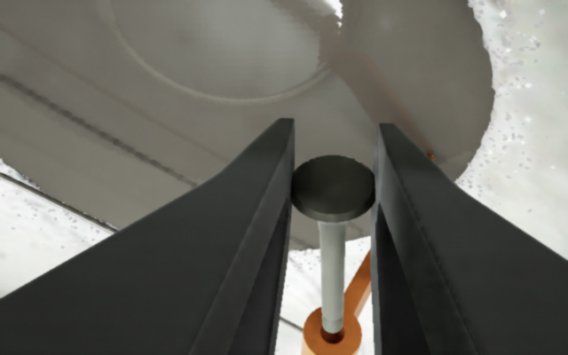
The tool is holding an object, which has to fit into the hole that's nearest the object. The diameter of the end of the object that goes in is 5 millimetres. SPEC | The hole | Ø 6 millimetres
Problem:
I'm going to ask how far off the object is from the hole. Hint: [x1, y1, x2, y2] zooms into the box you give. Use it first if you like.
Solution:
[260, 215, 400, 355]
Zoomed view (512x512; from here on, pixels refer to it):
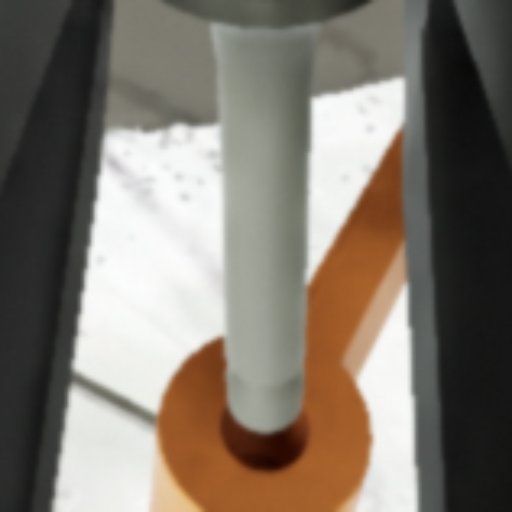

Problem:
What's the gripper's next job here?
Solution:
Tilt the object's rear end 5 degrees right and 5 degrees to the near side, pivoting on its leading end. Move the object 1 mm to the far side. Then slide it straight in.

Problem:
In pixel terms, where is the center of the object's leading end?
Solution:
(265, 399)

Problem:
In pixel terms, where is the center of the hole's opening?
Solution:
(265, 428)

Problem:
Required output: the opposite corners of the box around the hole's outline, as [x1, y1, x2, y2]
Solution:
[220, 385, 309, 471]

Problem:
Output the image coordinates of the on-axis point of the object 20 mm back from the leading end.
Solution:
(265, 227)

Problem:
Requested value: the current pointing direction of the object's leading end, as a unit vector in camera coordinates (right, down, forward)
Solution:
[0.06, 0.67, 0.74]

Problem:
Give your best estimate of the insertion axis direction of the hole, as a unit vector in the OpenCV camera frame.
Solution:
[-0.01, 0.59, 0.81]

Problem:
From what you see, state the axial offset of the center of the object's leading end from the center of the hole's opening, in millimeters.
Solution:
6

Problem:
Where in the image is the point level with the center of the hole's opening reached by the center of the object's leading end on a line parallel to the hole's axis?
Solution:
(258, 434)

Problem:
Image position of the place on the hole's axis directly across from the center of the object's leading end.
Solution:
(271, 392)

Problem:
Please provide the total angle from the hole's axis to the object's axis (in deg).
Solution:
7
